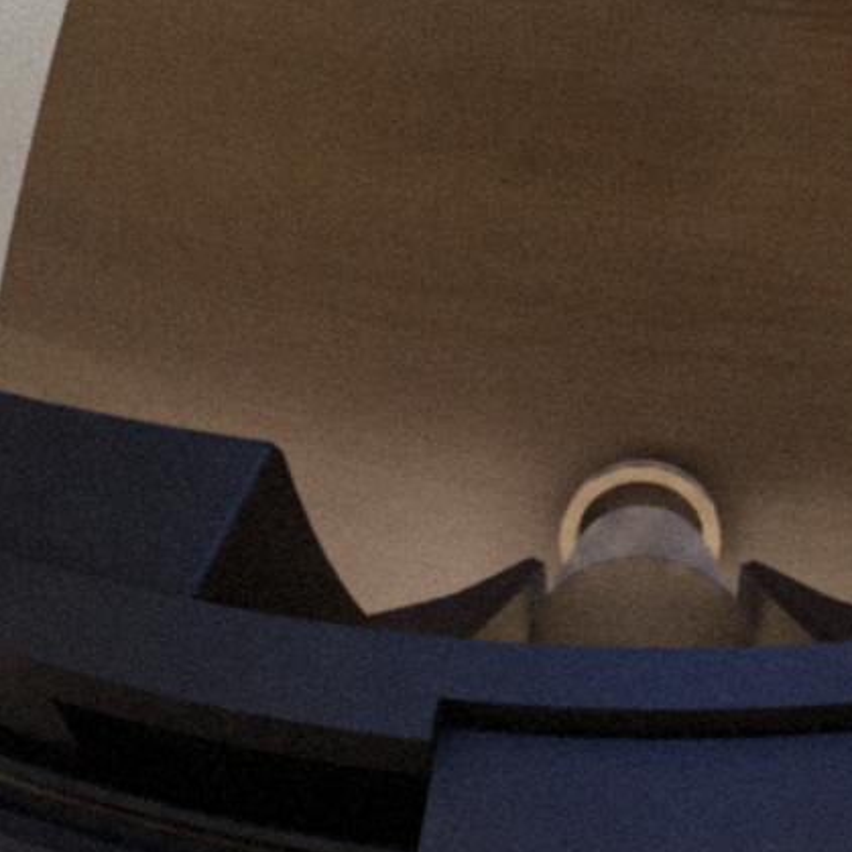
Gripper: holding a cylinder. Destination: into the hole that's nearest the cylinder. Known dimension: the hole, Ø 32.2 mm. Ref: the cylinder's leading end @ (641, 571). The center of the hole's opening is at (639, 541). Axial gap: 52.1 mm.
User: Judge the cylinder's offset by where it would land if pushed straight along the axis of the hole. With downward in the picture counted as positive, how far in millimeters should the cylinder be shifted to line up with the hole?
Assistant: +4.1 mm
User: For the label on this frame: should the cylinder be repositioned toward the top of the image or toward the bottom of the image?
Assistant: Bottom
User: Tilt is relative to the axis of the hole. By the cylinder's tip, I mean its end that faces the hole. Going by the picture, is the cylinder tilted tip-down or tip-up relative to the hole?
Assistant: tip-down
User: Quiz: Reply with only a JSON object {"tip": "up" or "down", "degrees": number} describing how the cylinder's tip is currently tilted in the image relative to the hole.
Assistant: {"tip": "down", "degrees": 5}
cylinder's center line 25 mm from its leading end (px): (641, 590)
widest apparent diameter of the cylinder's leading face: 143 px
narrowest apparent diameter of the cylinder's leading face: 130 px
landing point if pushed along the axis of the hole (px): (644, 526)
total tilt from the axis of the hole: 5 deg
